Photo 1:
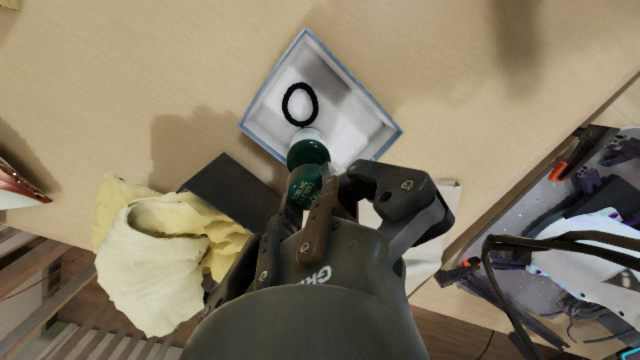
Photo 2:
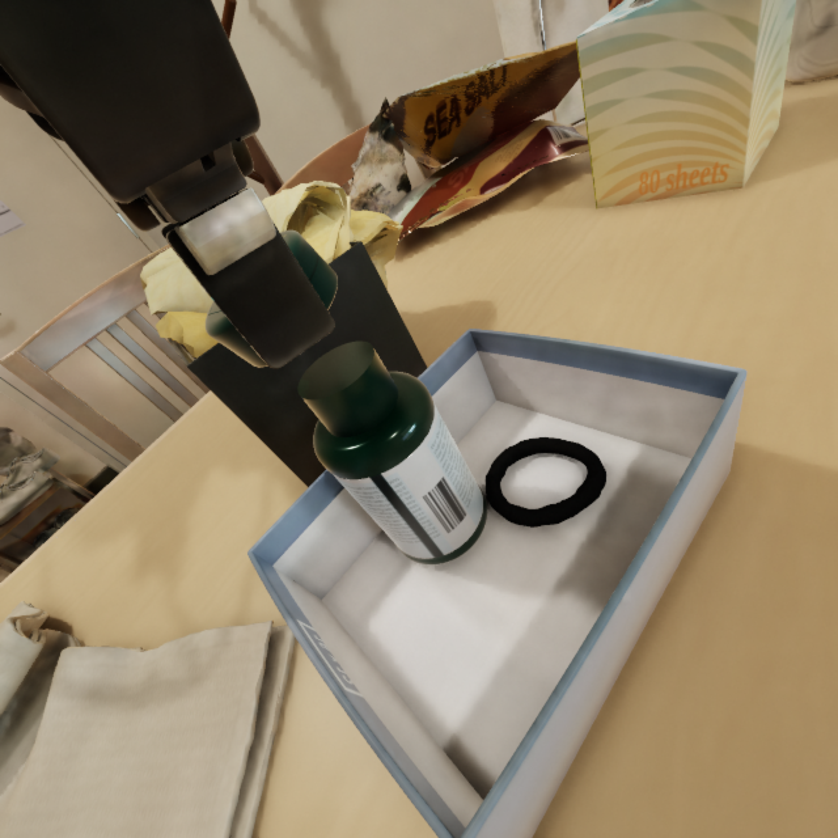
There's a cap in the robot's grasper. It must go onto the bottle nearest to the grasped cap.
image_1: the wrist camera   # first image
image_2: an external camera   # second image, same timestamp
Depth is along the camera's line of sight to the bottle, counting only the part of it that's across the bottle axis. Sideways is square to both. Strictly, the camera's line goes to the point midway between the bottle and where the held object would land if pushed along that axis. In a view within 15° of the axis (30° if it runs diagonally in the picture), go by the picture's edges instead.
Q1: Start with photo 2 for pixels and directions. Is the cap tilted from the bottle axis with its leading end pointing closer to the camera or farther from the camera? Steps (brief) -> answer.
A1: Leading end at (293, 318)
10 mm back along its center line: (268, 296)
If it were straight, that would be at (274, 291)
The difference has a component of 0.3 px closer to the camera
At about 0.86 px/mm, that's 0.3 / 0.86 = 0.3 mm
Its tail end leans asin(0.3 / 10) = 2° that way, so its leading end points farther from the camera
Answer: farther
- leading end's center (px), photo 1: (308, 182)
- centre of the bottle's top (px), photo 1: (308, 170)
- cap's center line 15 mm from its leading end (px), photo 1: (311, 192)
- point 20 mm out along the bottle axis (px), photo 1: (308, 179)
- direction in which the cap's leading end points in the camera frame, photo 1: [-0.20, -0.58, 0.79]
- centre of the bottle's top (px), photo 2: (335, 368)
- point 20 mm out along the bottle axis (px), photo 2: (302, 322)
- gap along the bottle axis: 22.4 mm
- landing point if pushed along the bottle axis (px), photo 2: (330, 370)
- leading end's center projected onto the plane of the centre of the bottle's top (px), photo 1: (308, 172)
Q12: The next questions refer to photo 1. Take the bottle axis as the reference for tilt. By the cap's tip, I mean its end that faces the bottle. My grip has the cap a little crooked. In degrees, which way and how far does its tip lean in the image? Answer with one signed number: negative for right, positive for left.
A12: 9°
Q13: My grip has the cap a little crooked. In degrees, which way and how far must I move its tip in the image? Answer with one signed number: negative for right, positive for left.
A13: -9°
